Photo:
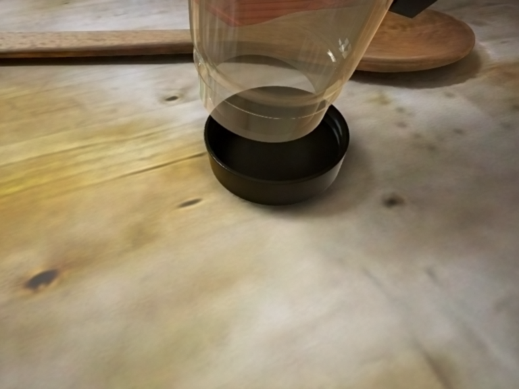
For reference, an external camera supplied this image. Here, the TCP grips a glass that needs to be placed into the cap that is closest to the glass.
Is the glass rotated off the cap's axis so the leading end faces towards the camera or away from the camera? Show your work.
Leading end at [264, 91]
20 mm back along its center line: [277, 35]
If it were straight, that would be at [264, 29]
The difference has a component of 4.1 px towards the camera
At about 1.62 px/mm, that's 4.1 / 1.62 = 2.5 mm
Its top leans asin(2.5 / 20) = 7° that way, so its leading end points away from the camera
Final answer: away

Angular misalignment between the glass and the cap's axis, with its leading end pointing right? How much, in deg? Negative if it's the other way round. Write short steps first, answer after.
Leading end at [264, 91]
20 mm back along its center line: [277, 35]
If it were straight, that would be at [264, 29]
The difference has a component of 12.6 px right
At about 3.51 px/mm, that's 12.6 / 3.51 = 3.6 mm
Its top leans asin(3.6 / 20) = 10° that way, so its leading end points left
Final answer: -10

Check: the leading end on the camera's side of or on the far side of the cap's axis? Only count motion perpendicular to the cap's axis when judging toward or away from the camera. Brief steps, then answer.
Leading end at [264, 91], cap at [276, 127]
Gap along the axis ≈ 6.1 mm
Pushed straight in, it lands at [264, 106]
Its miss has a component of 20.5 px away from the camera
Scale that way ≈ 1.82 px/mm
Offset = 20.5 / 1.82 = 11.3 mm
Final answer: far side

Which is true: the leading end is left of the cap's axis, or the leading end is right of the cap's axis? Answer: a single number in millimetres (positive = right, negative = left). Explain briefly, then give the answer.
Leading end at [264, 91], cap at [276, 127]
Gap along the axis ≈ 6.1 mm
Pushed straight in, it lands at [264, 106]
Its miss has a component of 12.7 px left
Scale that way ≈ 2.82 px/mm
Offset = 12.7 / 2.82 = 4.5 mm
Final answer: -4.5
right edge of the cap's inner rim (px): [345, 128]
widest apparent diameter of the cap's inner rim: 139 px
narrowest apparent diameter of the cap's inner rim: 93 px
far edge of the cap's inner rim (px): [276, 87]
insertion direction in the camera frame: [0.01, 0.58, 0.81]
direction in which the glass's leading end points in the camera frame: [-0.17, 0.46, 0.87]
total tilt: 13 deg
